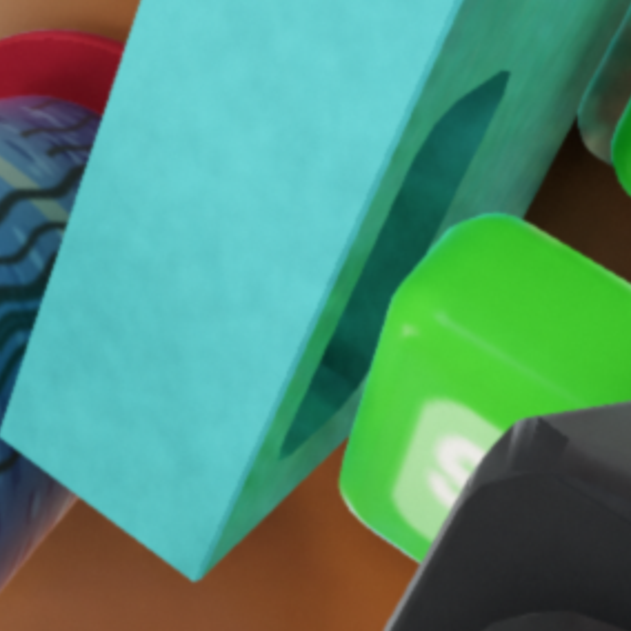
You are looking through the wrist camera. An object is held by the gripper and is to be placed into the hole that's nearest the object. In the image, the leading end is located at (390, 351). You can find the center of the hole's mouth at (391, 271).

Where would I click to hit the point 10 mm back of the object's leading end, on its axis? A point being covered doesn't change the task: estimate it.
(461, 398)

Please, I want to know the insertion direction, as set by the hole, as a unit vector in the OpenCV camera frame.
[-0.80, -0.52, 0.30]

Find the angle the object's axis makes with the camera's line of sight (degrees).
79.6

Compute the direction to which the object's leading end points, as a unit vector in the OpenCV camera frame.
[-0.80, -0.51, 0.30]

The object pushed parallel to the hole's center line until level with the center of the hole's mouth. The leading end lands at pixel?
(354, 328)

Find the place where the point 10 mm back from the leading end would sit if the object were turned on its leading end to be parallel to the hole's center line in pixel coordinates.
(461, 398)

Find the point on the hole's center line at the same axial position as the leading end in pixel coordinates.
(427, 294)

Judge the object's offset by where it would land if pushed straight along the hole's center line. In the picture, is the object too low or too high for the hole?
It's too low in the picture.

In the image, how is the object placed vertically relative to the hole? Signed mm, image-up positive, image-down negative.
-8.1 mm

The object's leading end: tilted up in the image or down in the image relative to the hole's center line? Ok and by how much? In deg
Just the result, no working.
0.5° down

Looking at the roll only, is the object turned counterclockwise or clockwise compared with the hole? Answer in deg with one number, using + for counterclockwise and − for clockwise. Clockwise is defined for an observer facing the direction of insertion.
21.1

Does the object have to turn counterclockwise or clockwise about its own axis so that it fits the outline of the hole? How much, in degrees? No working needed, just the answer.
21.1° clockwise

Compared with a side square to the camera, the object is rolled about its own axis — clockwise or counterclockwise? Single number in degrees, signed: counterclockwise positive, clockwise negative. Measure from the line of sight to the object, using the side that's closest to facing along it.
-33.8
